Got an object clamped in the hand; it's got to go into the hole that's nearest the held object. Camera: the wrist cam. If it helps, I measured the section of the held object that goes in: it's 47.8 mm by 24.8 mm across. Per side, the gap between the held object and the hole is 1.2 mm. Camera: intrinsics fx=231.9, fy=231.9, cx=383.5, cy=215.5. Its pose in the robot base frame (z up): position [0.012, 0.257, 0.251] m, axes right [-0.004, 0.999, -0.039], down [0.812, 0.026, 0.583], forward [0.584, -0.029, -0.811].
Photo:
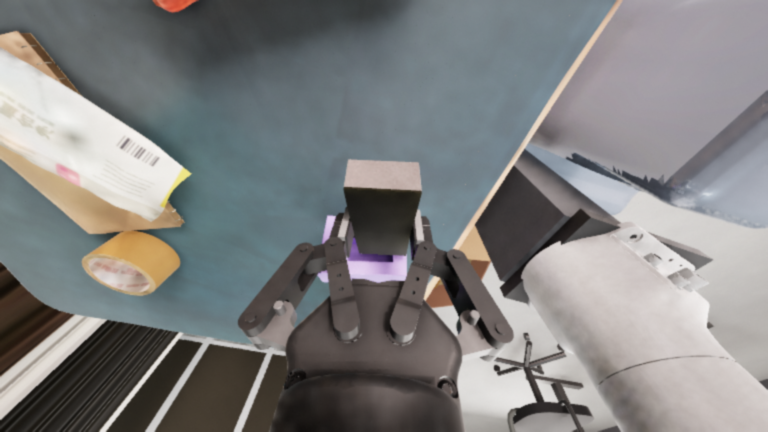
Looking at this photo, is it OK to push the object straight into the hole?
No. Swing the object's rear end 3.6° away from the viewer, pivoting on its leading end. Move the object 14.8 mm to the left and 1.6 mm toward the viewer. Then slide it straight in.
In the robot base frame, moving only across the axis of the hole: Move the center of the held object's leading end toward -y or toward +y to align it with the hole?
-y
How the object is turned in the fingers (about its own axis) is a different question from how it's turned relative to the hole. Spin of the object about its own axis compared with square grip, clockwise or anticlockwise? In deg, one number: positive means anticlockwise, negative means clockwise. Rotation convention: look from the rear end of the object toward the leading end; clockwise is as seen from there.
-0.7
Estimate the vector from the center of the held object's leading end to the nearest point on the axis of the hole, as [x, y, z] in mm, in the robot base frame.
[1.3, -14.5, 3.3]
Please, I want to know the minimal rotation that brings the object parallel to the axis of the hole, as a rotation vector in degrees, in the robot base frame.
[0, -3, 1]
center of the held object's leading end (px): [383, 243]
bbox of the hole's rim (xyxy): [344, 237, 393, 262]
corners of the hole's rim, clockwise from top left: [347, 237], [393, 238], [393, 262], [344, 260]
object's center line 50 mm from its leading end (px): [383, 220]
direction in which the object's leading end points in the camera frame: [0.00, 0.49, 0.87]
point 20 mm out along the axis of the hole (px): [368, 240]
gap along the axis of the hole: 8.2 mm
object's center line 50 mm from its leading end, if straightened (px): [382, 217]
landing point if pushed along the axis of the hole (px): [383, 246]
